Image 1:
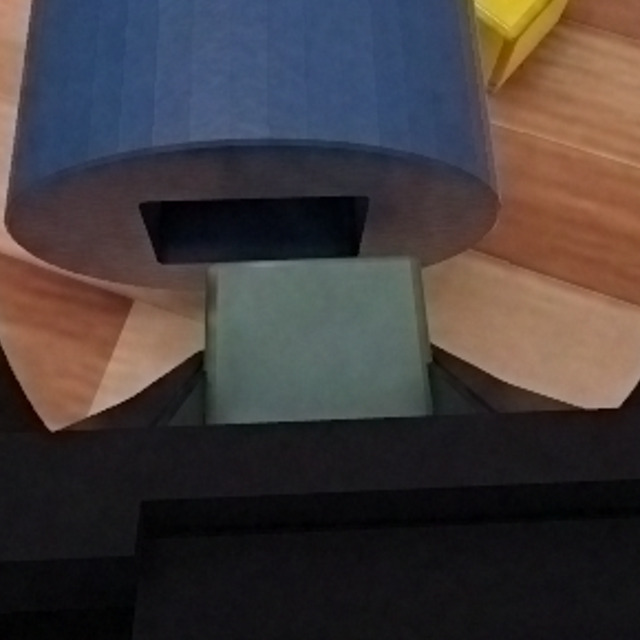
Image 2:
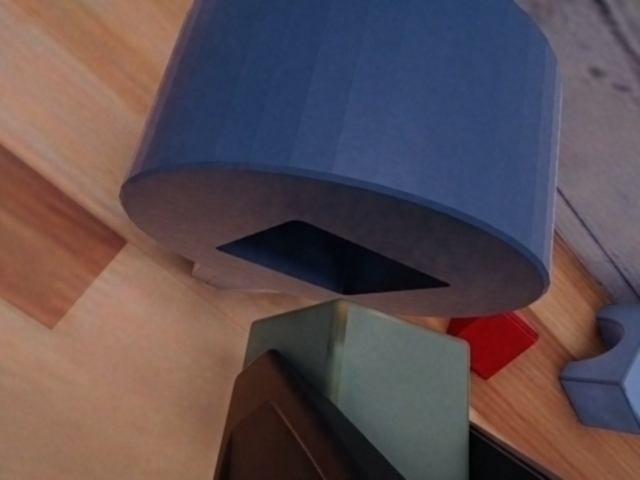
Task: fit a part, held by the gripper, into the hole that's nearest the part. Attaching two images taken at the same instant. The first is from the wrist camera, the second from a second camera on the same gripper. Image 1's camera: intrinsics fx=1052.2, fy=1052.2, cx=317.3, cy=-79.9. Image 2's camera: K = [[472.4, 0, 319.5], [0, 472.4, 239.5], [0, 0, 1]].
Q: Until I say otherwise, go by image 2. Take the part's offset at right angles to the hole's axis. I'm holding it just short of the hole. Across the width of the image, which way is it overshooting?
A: To the right.
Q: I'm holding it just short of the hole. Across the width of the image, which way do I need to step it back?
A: To the left.
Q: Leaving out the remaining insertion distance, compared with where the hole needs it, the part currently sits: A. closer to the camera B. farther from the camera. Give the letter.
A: B
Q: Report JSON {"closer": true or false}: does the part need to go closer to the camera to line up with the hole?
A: {"closer": true}
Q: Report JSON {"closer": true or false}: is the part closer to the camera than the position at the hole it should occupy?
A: {"closer": false}
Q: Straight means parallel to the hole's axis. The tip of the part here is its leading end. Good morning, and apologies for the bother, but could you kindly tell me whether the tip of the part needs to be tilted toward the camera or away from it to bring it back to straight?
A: Toward
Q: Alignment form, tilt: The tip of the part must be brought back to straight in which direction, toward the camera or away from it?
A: The tip must be brought back 5° toward the camera.
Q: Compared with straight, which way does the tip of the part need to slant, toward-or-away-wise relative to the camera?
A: Toward the camera
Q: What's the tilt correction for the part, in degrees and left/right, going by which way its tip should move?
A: 4° right
